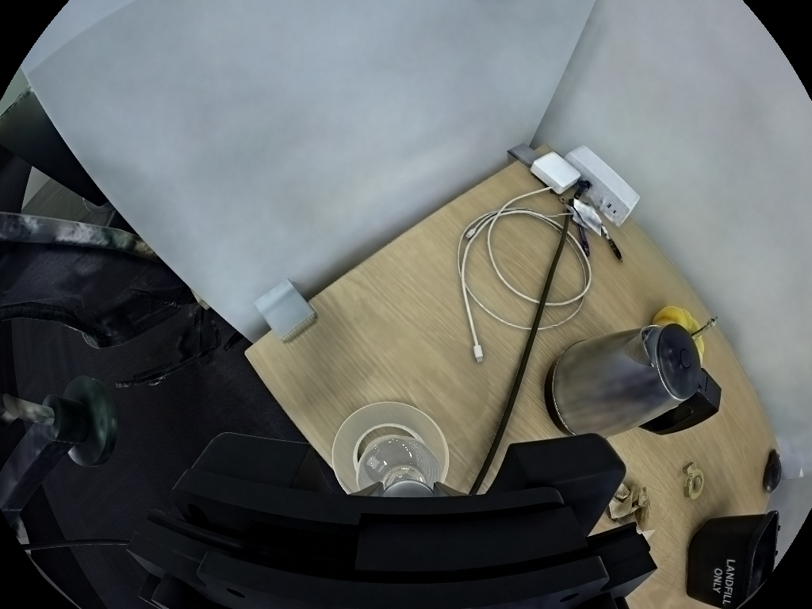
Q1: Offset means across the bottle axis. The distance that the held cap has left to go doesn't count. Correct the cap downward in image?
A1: No
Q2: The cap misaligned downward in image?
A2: Yes
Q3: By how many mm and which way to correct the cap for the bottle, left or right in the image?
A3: 2.0 mm right
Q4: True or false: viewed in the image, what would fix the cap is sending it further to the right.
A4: True
